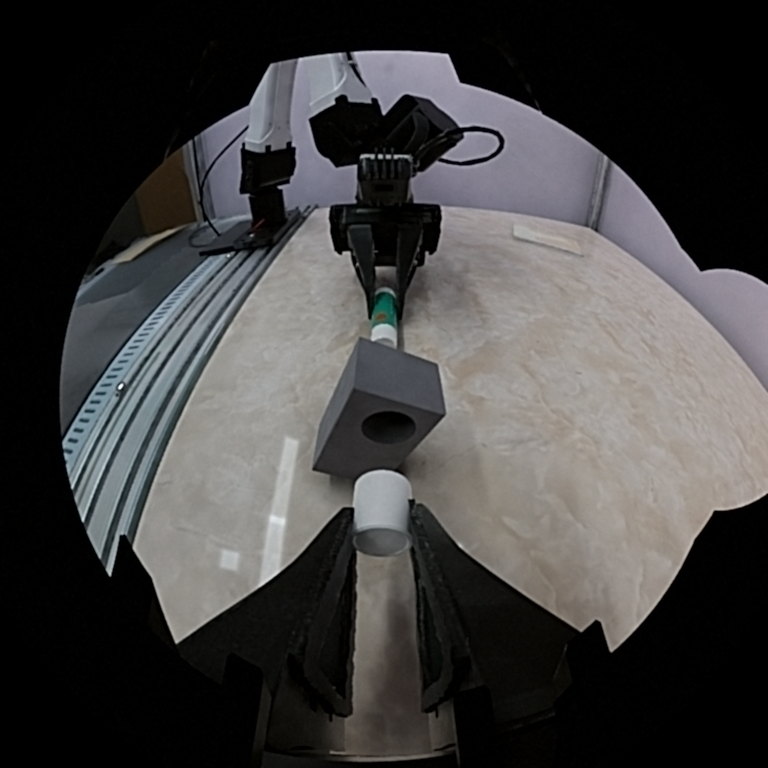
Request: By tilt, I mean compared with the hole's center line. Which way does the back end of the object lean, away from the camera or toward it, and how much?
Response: Toward the camera, 16 degrees.

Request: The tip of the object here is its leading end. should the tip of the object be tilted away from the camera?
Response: no

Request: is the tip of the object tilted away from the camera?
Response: yes

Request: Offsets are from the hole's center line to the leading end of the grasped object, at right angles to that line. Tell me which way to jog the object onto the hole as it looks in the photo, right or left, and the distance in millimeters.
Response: Right, 1.9 millimeters

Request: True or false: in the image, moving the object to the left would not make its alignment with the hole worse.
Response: False

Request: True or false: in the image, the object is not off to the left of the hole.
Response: False

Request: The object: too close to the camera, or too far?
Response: Too far

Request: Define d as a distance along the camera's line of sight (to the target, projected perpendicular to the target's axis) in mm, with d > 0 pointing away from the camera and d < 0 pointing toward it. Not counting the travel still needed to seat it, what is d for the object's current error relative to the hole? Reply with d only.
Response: 4.1
